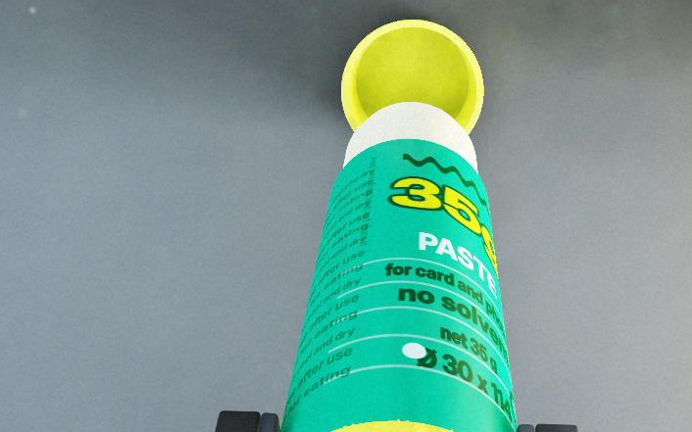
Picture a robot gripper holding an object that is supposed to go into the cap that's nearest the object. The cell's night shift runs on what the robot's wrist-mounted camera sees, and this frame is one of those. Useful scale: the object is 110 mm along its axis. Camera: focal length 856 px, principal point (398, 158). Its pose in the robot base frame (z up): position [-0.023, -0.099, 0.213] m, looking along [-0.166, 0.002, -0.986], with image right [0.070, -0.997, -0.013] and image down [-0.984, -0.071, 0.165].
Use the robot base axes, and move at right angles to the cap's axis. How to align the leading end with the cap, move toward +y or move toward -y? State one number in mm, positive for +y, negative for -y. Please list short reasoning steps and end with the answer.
Move to the right ≈ 0.3 mm, along [0.07, -1.00, 0.00]
Move toward the bottom of the picture ≈ -12.8 mm, along [-1.00, -0.07, 0.00]
y: 0.3 × -1.0 + -12.8 × -0.07 = 0.6 mm
So: +0.6

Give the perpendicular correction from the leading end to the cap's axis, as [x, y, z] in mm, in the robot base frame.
[12.8, 0.6, 0.0]

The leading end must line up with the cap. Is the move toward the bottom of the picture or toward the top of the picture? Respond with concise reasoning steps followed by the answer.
Leading end at (410, 154), cap at (412, 91)
Gap along the axis ≈ 5.7 mm
Pushed straight in, it lands at (410, 150)
Its miss has a component of 59.0 px toward the bottom of the picture
Scale that way ≈ 4.6 px/mm
Offset = 59.0 / 4.6 = 12.8 mm
So: up

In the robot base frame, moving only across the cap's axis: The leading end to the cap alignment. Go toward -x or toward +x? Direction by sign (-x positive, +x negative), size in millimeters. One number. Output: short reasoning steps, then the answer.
Move to the right ≈ 0.3 mm, along [0.07, -1.00, 0.00]
Move toward the bottom of the picture ≈ -12.8 mm, along [-1.00, -0.07, 0.00]
x: 0.3 × 0.07 + -12.8 × -1.0 = 12.8 mm
So: -12.8

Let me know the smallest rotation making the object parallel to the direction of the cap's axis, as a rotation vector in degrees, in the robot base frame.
[0, 17, 0]

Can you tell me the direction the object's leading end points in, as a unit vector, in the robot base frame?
[0.29, 0.00, -0.96]

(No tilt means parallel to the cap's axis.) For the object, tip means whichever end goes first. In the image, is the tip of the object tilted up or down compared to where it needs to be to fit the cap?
up

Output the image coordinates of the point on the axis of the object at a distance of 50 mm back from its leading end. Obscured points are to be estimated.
(405, 293)

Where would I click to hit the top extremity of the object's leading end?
(410, 100)

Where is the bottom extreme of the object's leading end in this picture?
(411, 206)

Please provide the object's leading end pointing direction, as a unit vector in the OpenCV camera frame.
[0.03, -0.44, 0.90]

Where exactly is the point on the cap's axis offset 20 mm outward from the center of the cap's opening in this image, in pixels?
(412, 100)
